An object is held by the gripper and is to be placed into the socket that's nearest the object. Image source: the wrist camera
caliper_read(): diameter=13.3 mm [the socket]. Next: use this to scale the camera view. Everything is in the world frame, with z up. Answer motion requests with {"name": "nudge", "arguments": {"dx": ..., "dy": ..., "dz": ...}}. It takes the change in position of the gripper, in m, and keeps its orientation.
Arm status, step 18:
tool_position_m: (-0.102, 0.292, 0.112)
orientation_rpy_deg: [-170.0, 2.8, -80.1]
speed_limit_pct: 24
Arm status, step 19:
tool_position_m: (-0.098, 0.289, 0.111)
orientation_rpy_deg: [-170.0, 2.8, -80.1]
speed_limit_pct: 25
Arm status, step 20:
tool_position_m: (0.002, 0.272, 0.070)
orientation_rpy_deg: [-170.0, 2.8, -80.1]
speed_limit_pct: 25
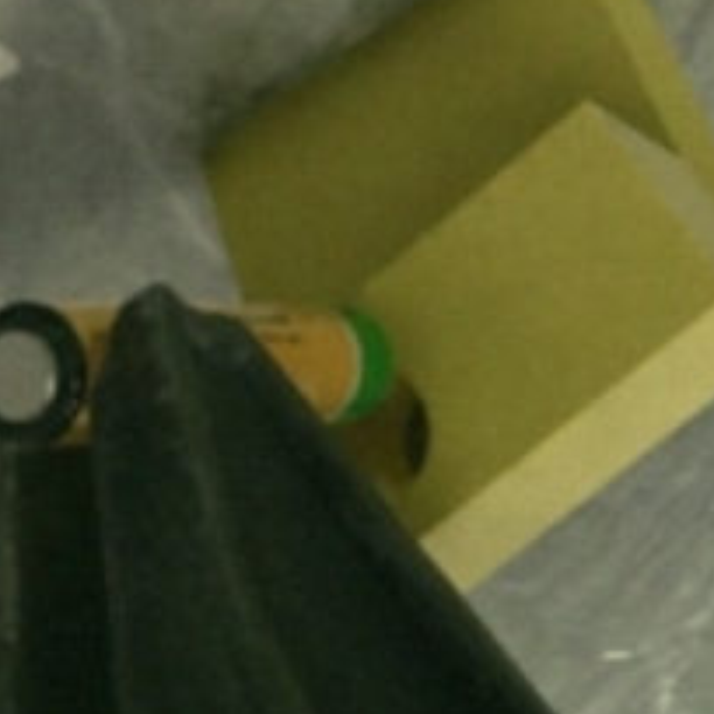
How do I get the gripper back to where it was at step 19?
{"name": "nudge", "arguments": {"dx": -0.100, "dy": 0.017, "dz": 0.041}}
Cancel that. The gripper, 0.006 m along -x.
{"name": "nudge", "arguments": {"dx": -0.006, "dy": 0.000, "dz": 0.000}}
